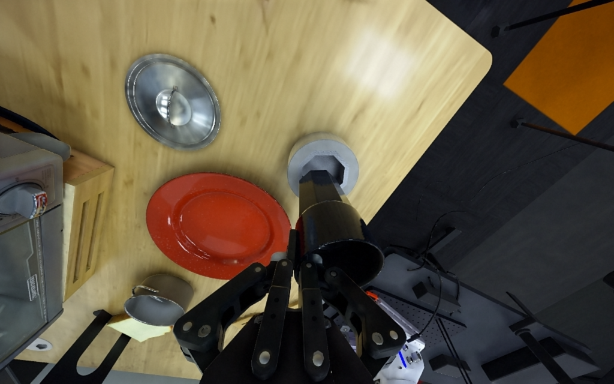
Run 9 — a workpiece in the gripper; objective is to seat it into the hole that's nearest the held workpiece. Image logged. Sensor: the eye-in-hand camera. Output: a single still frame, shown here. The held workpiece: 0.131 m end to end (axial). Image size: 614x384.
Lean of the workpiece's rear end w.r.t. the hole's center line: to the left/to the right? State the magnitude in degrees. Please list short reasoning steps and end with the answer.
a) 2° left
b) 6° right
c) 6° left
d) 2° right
Leading end at (317, 185)
50 mm back along its center line: (323, 209)
If it were straight, that would be at (321, 206)
The difference has a component of 1.7 px to the right
At about 0.85 px/mm, that's 1.7 / 0.85 = 2.0 mm
Its rear end leans asin(2.0 / 50) = 2° that way, so its leading end points to the left
Answer: d
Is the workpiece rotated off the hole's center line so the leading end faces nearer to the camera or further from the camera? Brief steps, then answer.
Leading end at (317, 185)
50 mm back along its center line: (323, 209)
If it were straight, that would be at (321, 206)
The difference has a component of 3.4 px further from the camera
At about 0.7 px/mm, that's 3.4 / 0.7 = 4.9 mm
Its rear end leans asin(4.9 / 50) = 6° that way, so its leading end points nearer to the camera
Answer: nearer
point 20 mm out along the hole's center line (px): (324, 181)
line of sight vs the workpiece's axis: 34°
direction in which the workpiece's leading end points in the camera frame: [-0.10, -0.57, 0.82]
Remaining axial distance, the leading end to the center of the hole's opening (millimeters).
Hard to tell at this size: roughly 3 to 32 mm. A closer look would help.
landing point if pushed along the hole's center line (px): (316, 180)
